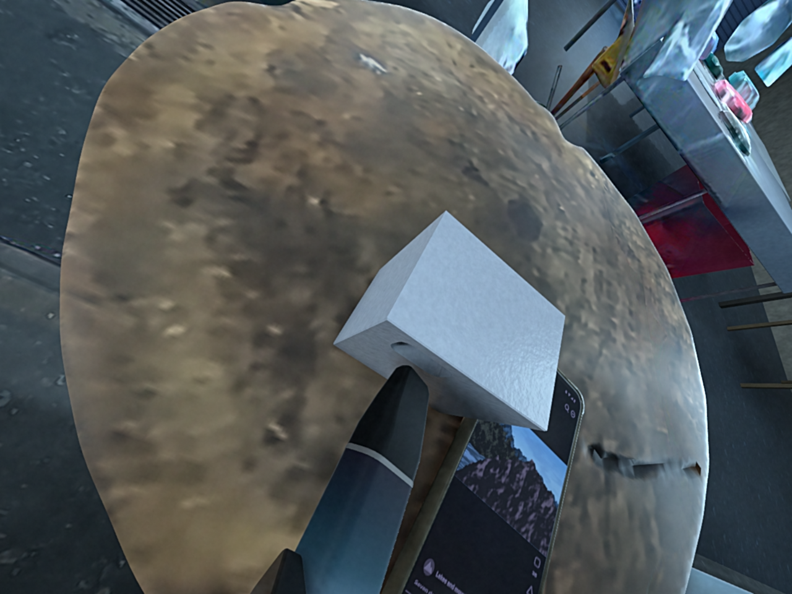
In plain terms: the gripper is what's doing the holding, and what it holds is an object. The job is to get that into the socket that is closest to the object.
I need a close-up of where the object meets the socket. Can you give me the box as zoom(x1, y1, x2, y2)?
zoom(200, 204, 590, 594)
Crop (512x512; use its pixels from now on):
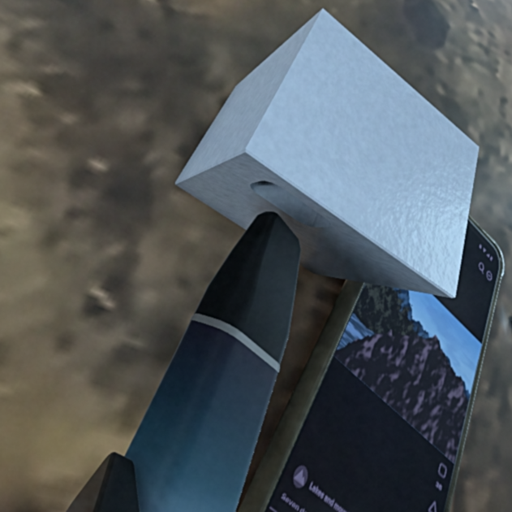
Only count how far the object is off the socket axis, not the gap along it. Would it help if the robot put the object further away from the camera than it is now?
No
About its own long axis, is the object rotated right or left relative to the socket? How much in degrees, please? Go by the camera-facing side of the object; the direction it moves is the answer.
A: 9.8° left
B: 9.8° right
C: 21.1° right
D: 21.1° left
C
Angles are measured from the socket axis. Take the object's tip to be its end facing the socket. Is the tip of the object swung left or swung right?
It's swung left.
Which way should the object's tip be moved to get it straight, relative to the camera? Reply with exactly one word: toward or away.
toward
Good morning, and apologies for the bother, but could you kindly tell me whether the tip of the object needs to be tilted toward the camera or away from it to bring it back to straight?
Toward
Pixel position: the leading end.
(281, 226)
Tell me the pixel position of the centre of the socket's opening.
(289, 205)
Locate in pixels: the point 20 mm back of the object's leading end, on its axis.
(250, 307)
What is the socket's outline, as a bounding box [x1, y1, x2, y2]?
[250, 180, 330, 227]
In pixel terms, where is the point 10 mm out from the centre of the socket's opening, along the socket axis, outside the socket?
(273, 242)
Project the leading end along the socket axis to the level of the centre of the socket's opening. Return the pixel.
(289, 208)
